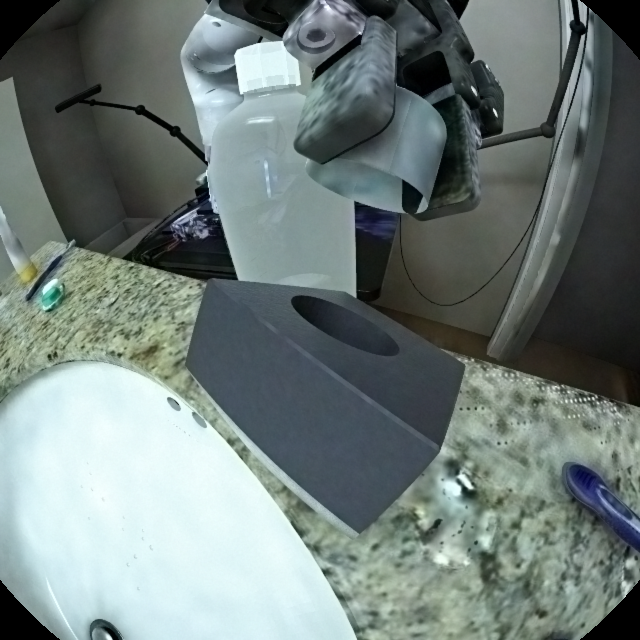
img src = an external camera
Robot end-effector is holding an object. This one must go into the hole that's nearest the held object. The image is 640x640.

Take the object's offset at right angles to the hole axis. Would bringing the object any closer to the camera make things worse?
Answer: Yes
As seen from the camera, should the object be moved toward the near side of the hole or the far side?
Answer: far
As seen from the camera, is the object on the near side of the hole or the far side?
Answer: near
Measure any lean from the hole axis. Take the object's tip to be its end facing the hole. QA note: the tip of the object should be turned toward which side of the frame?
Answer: Left
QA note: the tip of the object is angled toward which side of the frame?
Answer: Right
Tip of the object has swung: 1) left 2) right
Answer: 2
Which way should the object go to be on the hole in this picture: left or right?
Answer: right
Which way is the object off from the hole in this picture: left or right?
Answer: left
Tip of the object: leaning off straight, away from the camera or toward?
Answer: Toward
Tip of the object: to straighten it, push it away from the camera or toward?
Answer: Away
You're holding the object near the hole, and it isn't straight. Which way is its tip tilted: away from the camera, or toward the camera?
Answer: toward
